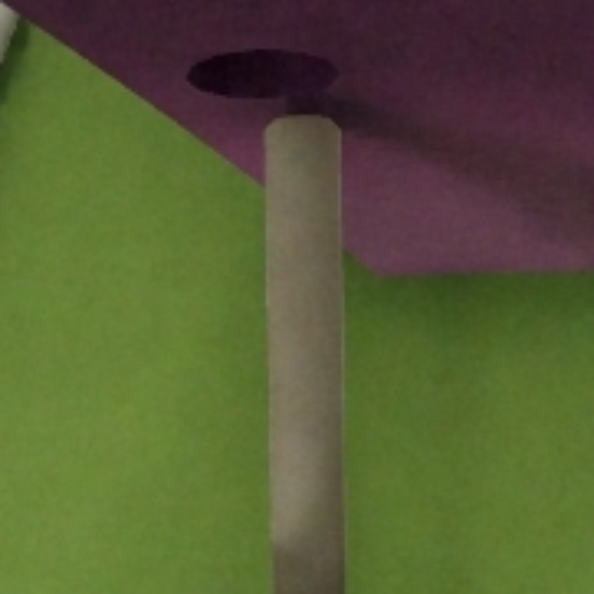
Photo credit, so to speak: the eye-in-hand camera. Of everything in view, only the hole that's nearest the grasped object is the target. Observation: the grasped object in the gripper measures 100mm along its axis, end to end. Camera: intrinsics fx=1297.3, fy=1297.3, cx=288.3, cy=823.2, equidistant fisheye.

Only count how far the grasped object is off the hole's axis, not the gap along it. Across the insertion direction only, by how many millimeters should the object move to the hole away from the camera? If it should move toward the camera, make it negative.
-4.7 mm
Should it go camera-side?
Yes.
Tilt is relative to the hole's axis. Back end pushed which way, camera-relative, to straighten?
Toward the camera.
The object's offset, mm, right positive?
2.1 mm
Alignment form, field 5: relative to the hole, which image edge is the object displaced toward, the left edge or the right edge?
Right edge
